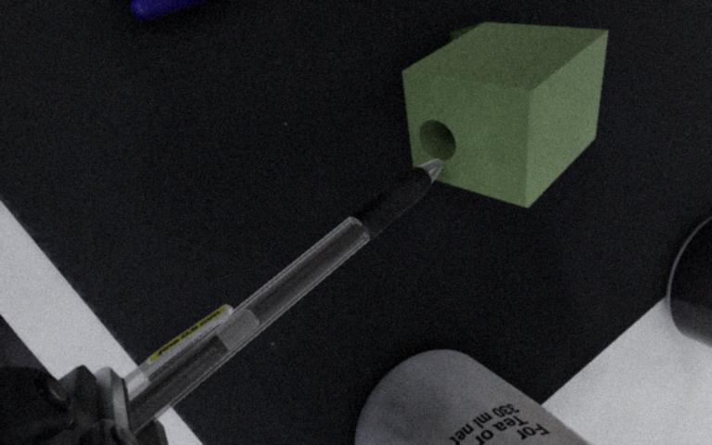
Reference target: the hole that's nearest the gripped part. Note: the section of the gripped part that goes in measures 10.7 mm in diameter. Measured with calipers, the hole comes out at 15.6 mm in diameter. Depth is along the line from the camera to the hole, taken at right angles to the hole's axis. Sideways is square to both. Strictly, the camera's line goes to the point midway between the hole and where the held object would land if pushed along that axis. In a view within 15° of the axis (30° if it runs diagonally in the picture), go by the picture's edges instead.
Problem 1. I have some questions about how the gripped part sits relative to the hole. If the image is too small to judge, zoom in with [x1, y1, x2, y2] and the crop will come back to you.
[340, 80, 480, 220]
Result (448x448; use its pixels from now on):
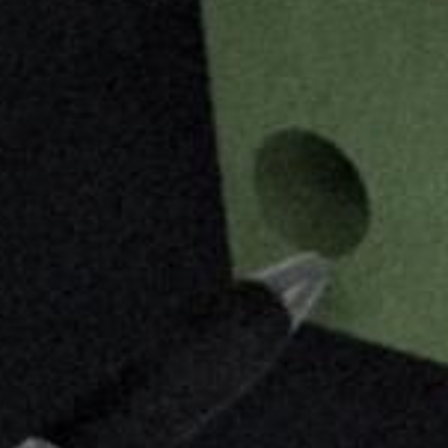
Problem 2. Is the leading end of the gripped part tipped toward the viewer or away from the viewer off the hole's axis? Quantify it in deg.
toward, 9 degrees
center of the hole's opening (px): (309, 194)
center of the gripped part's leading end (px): (318, 264)
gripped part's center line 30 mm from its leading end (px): (129, 419)
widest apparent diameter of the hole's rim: 141 px
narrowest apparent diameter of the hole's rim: 101 px
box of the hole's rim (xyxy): [252, 128, 369, 257]
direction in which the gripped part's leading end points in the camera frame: [0.72, -0.58, 0.39]
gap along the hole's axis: 4 mm
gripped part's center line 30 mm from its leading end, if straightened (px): (144, 402)
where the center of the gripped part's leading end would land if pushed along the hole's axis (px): (336, 250)
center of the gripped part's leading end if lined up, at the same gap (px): (290, 208)
